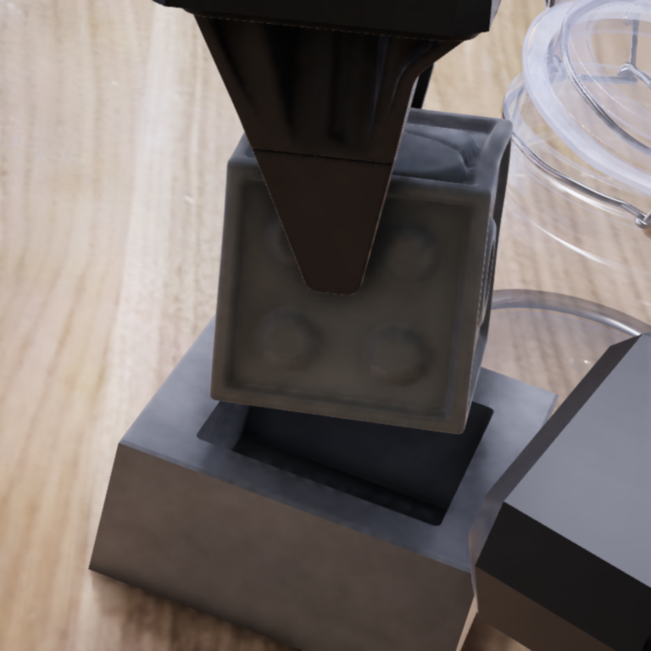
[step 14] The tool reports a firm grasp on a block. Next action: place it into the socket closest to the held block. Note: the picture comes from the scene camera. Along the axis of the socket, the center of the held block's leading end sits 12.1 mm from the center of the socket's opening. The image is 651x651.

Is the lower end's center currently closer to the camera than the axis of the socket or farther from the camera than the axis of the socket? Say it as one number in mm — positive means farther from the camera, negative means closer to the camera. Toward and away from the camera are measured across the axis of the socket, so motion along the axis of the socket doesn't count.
1

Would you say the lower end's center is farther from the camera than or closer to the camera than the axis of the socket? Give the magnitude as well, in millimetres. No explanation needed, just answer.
farther, 1 mm

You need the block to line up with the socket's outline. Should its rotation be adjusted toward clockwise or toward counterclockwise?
It should be adjusted toward clockwise.

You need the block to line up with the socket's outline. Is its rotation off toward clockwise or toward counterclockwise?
It's off toward counterclockwise.

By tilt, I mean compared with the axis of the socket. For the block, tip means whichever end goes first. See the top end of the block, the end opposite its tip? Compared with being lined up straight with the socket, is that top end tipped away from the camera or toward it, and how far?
Away from the camera, 7 degrees.

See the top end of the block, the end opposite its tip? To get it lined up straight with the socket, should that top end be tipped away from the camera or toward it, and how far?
Toward the camera, 7 degrees.

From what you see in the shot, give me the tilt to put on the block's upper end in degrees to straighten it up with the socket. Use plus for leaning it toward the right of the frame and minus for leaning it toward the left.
10°

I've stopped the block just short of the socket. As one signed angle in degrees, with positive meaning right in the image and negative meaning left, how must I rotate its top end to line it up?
10°

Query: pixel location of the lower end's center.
[353, 372]

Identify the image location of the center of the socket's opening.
[350, 422]

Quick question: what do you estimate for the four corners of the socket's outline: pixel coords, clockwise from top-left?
[270, 328], [495, 409], [439, 527], [194, 437]

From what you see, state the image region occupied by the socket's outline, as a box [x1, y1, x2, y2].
[194, 328, 495, 527]

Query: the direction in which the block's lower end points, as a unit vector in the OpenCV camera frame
[-0.09, 0.93, 0.36]

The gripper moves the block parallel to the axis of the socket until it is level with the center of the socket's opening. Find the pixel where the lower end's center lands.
[340, 417]

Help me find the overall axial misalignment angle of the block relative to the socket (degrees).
12°
